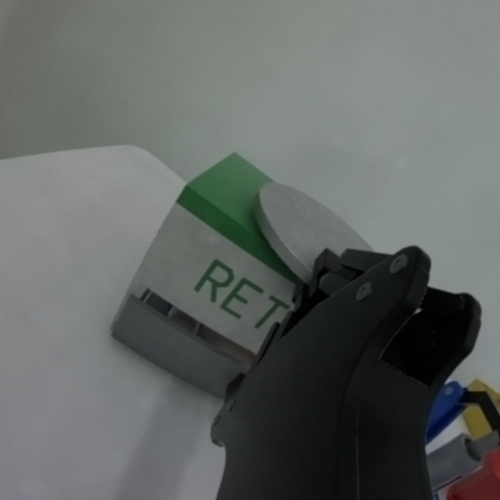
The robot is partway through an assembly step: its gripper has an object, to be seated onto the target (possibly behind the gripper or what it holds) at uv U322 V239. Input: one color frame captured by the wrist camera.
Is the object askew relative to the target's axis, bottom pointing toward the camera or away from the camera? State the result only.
Away
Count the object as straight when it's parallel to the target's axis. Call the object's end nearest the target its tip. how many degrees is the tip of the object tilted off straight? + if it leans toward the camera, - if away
-4.3°
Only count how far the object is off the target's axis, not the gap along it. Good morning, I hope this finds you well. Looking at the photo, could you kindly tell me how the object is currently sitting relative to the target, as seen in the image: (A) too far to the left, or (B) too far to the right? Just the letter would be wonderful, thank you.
B
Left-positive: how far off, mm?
-8.2 mm
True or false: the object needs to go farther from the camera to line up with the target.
True
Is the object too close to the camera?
Yes.
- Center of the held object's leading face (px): (330, 249)
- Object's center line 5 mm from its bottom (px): (335, 243)
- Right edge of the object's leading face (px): (395, 308)
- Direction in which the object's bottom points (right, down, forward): [-0.61, 0.72, 0.33]
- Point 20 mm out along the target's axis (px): (341, 217)
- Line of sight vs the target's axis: 75.7 degrees
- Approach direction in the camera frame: [-0.62, 0.74, 0.26]
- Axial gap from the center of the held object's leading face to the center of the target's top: 6.8 mm
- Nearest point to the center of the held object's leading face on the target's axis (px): (328, 231)
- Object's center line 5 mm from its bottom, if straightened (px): (335, 243)
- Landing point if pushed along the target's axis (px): (322, 258)
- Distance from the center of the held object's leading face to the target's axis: 33.6 mm
